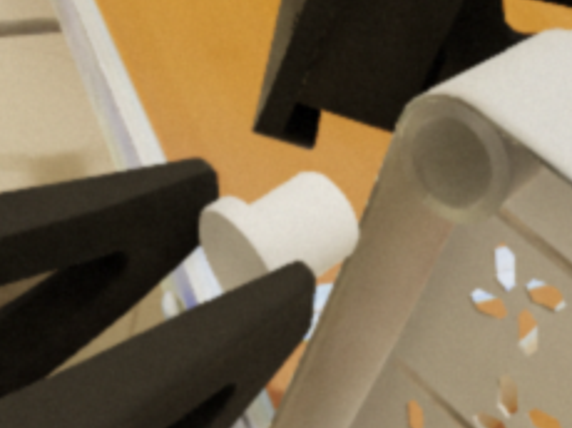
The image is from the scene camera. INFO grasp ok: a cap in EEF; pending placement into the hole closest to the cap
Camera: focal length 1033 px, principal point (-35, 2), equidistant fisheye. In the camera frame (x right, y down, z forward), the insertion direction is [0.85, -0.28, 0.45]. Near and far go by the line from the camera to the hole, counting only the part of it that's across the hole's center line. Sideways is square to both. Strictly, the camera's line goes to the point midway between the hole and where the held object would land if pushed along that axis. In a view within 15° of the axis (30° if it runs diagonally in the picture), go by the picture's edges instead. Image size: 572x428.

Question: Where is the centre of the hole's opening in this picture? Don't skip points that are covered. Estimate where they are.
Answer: (451, 163)

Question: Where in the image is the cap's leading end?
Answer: (329, 210)

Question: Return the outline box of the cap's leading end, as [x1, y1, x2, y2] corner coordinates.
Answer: [299, 168, 361, 251]

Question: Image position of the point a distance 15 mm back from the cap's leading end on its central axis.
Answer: (242, 268)

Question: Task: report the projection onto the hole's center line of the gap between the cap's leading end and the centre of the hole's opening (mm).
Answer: 16.4 mm

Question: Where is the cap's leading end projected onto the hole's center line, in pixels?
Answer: (379, 211)

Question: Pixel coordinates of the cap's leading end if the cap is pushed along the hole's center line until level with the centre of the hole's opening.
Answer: (402, 165)

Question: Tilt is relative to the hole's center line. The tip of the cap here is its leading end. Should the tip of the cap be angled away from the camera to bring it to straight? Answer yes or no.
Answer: yes

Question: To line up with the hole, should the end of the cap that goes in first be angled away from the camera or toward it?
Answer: away

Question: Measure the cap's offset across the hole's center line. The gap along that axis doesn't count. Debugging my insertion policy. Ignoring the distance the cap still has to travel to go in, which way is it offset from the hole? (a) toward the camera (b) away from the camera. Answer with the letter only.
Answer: b

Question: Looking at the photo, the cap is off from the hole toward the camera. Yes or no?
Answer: No

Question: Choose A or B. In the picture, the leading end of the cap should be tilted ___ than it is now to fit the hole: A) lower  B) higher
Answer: A

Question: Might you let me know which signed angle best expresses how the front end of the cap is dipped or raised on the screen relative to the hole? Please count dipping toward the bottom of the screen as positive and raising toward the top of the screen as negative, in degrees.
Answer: -2°
